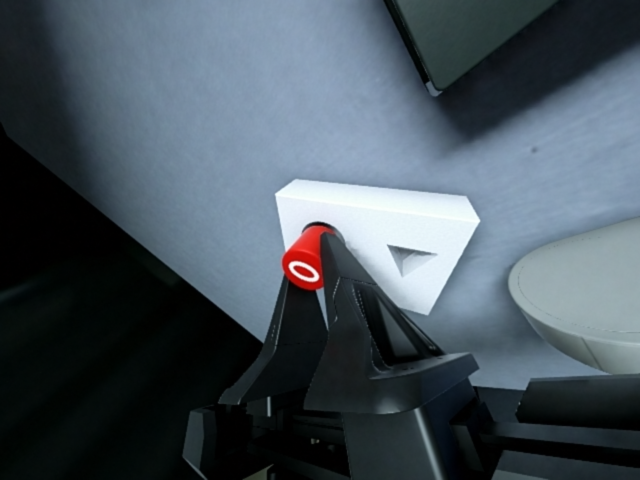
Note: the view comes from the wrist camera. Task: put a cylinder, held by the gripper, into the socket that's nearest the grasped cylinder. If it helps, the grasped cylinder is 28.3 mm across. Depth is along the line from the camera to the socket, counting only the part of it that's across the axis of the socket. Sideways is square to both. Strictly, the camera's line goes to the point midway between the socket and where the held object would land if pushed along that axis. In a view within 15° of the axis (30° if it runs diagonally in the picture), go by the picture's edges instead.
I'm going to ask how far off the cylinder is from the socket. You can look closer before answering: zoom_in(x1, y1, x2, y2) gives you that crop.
zoom_in(270, 210, 380, 320)
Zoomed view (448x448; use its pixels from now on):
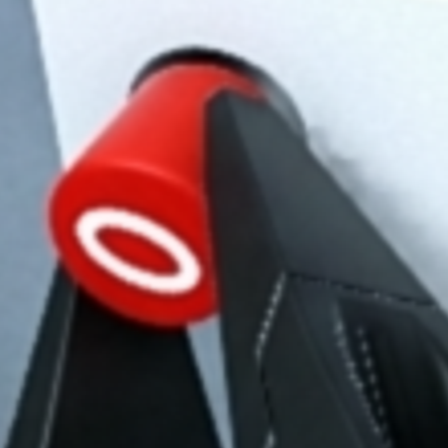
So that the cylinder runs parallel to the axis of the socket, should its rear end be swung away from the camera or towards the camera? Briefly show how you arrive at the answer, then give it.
If it were straight, the cylinder would be seen about 43° from end-on
It's seen about 38° from end-on
Its rear end leans 43 - 38 = 5° towards the camera, so its leading end points away from the camera
Answer: away
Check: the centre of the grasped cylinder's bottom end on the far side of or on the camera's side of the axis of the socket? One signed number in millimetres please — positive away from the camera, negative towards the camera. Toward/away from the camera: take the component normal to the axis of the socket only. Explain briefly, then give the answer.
Leading end at (209, 140), socket at (214, 130)
Gap along the axis ≈ 3.0 mm
Pushed straight in, it lands at (216, 129)
Its miss has a component of 1.7 px towards the camera
Scale that way ≈ 4.49 px/mm
Offset = 1.7 / 4.49 = 0.4 mm
Answer: -0.4
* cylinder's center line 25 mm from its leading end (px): (147, 235)
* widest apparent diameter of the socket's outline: 192 px
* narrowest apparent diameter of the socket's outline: 143 px
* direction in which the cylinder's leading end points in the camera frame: [0.35, -0.50, 0.79]
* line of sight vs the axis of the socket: 42°
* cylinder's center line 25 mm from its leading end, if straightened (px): (147, 245)
